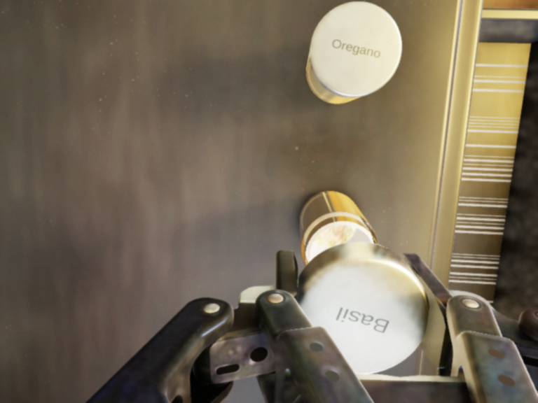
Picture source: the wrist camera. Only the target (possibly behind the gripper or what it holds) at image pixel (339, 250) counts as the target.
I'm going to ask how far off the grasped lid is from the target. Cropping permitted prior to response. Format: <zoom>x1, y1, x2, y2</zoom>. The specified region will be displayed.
<zoom>200, 143, 460, 403</zoom>
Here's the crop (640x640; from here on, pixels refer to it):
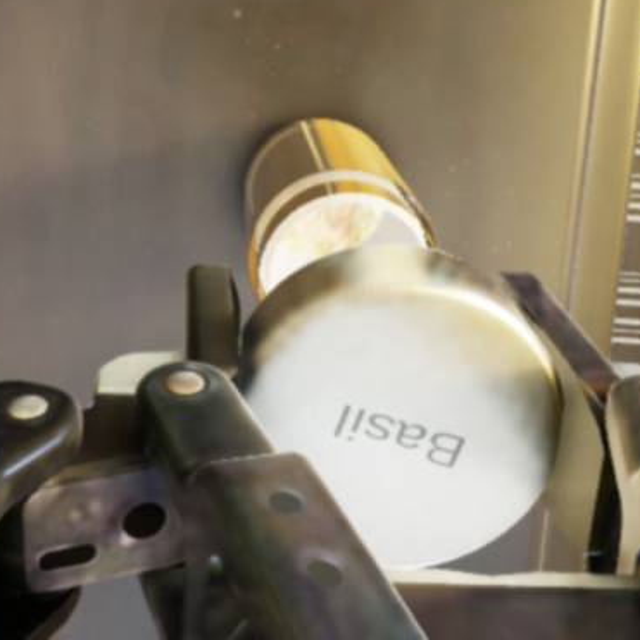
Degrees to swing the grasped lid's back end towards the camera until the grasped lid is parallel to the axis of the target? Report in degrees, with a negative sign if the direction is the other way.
6.7
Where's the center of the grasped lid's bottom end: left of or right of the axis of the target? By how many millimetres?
0.6 mm left
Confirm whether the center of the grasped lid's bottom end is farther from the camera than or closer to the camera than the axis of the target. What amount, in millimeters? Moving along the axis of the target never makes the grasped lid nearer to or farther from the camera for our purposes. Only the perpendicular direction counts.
10.0 mm closer
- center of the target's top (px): [343, 264]
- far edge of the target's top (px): [372, 347]
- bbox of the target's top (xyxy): [249, 173, 438, 351]
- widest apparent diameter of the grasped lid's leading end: 307 px
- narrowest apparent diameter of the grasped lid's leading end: 267 px
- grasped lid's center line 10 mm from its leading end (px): [393, 420]
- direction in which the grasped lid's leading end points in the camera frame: [0.02, -0.29, 0.96]
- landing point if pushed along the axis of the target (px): [327, 224]
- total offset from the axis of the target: 10.0 mm
